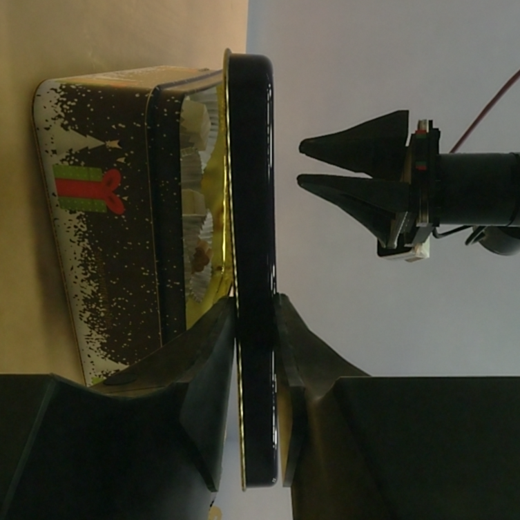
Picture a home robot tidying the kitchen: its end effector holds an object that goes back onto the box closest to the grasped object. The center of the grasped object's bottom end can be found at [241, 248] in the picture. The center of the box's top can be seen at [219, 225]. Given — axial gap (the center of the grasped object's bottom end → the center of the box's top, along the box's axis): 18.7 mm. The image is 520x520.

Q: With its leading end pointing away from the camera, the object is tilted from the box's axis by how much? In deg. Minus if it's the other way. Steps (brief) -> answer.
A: If it were straight, the object would be seen about 84° from end-on
It's seen about 87° from end-on
Its tail end leans 87 - 84 = 3° away from the camera, so its leading end points toward the camera
Final answer: -3
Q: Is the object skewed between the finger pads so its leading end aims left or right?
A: left
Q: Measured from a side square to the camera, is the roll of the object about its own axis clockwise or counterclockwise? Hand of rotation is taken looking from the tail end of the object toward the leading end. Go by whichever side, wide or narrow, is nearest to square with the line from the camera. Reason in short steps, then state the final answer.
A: Across its leading end, its midline runs from [235, 72] to [245, 388]
Square to the camera, that would run from [238, 85] to [243, 409]
So it's rolled about 16° counterclockwise
Final answer: counterclockwise
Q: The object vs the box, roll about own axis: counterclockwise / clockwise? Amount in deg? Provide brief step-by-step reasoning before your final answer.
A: Across its leading end, its midline runs from [235, 72] to [245, 388]
Matched to the box, that would run from [234, 70] to [246, 371]
So it's rolled about 11° clockwise
Final answer: clockwise, 11°
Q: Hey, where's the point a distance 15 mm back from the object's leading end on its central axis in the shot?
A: [268, 248]
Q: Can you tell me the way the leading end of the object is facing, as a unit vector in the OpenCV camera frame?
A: [-1.00, 0.02, -0.01]
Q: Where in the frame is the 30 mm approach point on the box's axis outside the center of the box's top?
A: [266, 229]
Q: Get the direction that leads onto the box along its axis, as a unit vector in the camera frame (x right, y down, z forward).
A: [-0.99, -0.09, 0.05]
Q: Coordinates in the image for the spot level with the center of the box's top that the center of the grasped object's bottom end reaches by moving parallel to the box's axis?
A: [207, 245]
